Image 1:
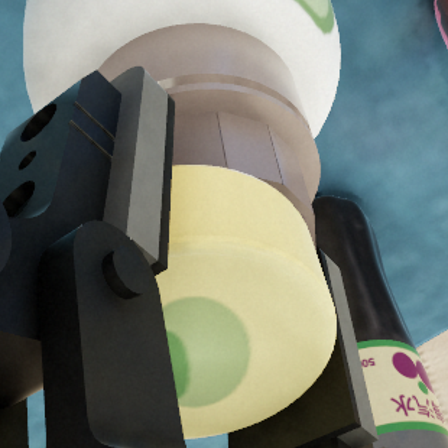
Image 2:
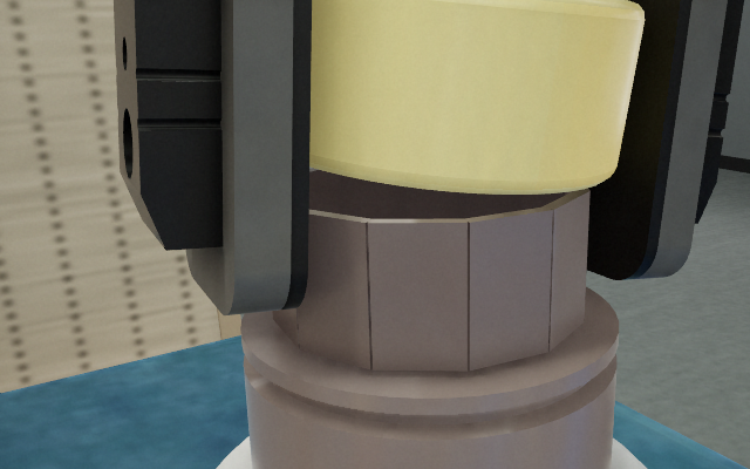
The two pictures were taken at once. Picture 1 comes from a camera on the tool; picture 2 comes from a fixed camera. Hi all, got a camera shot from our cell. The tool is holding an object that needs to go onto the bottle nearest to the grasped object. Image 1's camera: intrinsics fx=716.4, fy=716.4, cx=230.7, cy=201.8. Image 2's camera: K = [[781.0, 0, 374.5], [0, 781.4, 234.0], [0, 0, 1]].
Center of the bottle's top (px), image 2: (425,182)
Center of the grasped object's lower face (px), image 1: (184,266)
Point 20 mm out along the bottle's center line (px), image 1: (227,358)
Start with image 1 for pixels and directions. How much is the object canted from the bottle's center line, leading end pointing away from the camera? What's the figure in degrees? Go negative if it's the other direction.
7
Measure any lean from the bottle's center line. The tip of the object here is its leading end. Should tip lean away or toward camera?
toward
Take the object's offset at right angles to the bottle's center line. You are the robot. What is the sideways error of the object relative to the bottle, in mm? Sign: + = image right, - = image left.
-4.5 mm
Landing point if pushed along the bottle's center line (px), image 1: (183,254)
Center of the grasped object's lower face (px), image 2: (431,151)
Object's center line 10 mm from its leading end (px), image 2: (441,61)
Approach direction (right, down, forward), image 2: [0.03, 0.96, 0.27]
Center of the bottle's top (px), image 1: (211,251)
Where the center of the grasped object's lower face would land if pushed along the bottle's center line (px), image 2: (431,174)
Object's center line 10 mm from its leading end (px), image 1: (190,313)
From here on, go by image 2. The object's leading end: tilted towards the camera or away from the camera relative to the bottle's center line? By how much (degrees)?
1° away
